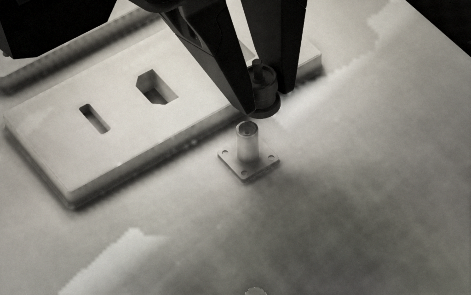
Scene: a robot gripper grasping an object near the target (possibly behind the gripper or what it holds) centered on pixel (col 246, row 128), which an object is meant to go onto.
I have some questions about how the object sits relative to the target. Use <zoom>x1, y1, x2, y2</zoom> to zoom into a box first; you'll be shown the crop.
<zoom>200, 50, 310, 160</zoom>
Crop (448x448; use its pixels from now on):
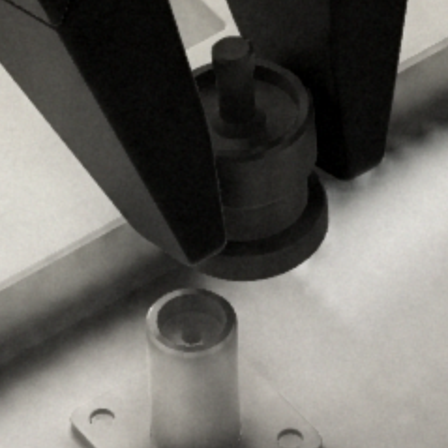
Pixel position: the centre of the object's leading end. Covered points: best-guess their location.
(247, 227)
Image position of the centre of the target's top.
(191, 319)
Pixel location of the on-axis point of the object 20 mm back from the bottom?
(233, 66)
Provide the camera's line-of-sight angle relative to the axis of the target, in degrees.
41 degrees
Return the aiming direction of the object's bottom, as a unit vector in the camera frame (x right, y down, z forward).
[0.07, 0.69, 0.72]
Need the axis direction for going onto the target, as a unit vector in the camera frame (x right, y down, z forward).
[0.03, 0.65, 0.76]
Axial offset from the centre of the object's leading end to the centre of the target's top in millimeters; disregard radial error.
2.6 mm
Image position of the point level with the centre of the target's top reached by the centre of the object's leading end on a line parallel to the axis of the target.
(248, 246)
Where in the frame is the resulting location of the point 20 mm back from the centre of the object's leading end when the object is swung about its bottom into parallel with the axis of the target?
(242, 75)
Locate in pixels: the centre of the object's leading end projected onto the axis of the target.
(190, 301)
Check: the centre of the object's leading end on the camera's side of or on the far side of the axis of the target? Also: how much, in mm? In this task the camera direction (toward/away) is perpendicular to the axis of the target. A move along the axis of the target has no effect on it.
far side, 8.7 mm
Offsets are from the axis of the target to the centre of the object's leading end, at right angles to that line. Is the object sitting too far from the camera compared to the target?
Yes
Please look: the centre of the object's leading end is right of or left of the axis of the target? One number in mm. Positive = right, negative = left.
5.4
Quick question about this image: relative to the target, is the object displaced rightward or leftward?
It's displaced rightward.
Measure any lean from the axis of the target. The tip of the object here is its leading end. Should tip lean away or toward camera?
away
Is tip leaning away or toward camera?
toward
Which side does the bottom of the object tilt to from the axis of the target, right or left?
right
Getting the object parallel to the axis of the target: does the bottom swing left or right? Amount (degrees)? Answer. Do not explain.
left, 2 degrees
